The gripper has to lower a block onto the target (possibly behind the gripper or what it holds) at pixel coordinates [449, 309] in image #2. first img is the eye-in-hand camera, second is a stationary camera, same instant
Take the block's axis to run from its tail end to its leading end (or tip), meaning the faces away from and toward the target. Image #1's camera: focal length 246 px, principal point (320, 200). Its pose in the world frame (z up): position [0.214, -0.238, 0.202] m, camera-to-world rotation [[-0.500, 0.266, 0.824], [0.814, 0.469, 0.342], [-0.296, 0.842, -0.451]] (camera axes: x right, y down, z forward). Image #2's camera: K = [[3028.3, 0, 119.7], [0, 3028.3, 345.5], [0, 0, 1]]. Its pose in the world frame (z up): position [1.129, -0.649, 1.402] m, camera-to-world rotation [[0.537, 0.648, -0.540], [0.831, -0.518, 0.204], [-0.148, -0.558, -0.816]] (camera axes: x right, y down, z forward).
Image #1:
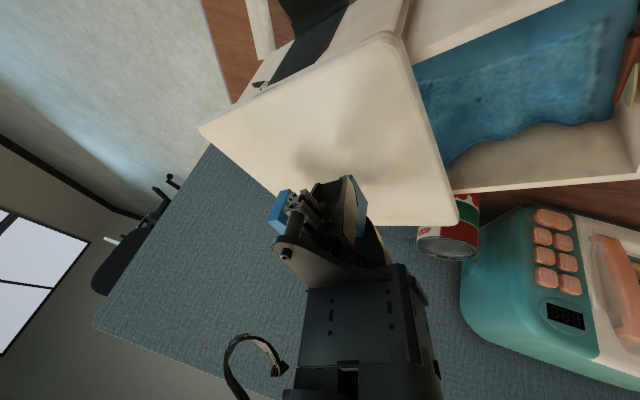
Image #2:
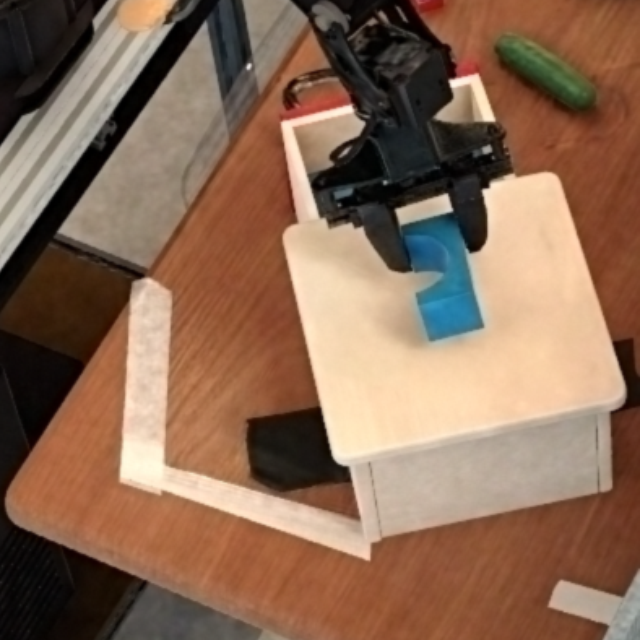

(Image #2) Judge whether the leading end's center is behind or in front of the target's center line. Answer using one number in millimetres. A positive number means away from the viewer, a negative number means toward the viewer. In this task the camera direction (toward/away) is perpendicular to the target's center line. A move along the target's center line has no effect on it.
-1.2
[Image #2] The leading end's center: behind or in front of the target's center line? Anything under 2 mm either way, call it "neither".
neither
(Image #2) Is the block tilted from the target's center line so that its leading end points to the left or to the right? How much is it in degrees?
right, 8 deg
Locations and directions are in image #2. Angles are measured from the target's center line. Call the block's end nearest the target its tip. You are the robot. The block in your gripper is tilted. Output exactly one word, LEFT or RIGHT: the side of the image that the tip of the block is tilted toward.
RIGHT
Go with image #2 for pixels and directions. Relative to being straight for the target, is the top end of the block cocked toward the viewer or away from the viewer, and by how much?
Away from the viewer, 8°
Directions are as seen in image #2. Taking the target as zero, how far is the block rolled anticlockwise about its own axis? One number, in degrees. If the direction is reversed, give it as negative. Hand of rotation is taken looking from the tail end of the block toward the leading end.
-2
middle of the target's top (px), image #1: (329, 179)
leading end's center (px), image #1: (322, 196)
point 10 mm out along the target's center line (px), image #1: (325, 190)
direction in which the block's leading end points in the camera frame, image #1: [0.22, -0.76, 0.61]
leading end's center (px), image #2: (448, 294)
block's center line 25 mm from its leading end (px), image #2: (438, 261)
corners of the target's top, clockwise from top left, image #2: (280, 225), (558, 166), (628, 397), (334, 459)
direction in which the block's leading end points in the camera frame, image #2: [0.28, 0.65, 0.70]
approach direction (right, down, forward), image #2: [0.15, 0.56, 0.82]
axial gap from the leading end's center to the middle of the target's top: 15.1 mm
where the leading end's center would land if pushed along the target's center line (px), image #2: (449, 311)
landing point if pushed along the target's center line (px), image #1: (328, 179)
